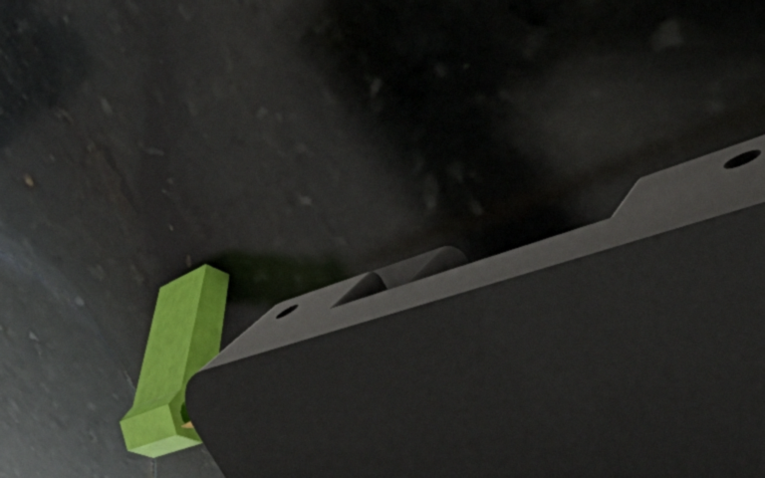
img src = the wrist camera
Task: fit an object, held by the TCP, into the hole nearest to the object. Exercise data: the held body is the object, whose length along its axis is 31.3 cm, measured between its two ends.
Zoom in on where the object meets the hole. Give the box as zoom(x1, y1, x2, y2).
zoom(120, 358, 240, 478)
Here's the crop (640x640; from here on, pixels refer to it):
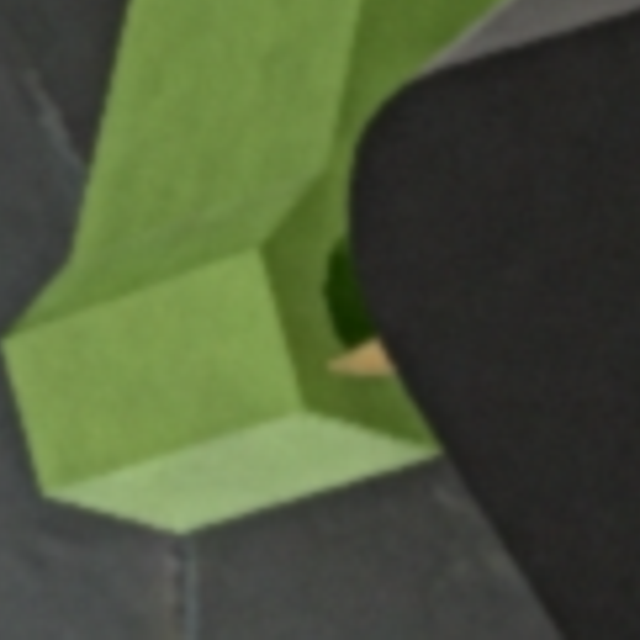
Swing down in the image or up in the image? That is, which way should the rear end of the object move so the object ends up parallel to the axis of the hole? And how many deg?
Can't tell exactly from this view: somewhere between 8.0° up and 21.0° down. I'd look again from closer, or from another side.
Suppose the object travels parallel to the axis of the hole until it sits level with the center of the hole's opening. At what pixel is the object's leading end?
[321, 370]
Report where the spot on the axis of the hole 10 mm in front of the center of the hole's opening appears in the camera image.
[497, 258]
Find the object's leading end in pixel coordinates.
[331, 366]
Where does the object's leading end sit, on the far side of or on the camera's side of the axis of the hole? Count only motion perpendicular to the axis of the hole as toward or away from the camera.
camera's side
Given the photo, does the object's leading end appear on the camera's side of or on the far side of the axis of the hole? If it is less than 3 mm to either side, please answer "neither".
camera's side
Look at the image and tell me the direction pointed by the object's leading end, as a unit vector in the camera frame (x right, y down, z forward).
[-0.71, 0.27, 0.65]
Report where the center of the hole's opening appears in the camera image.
[396, 293]
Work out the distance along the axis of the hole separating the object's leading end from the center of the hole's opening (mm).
1.0 mm
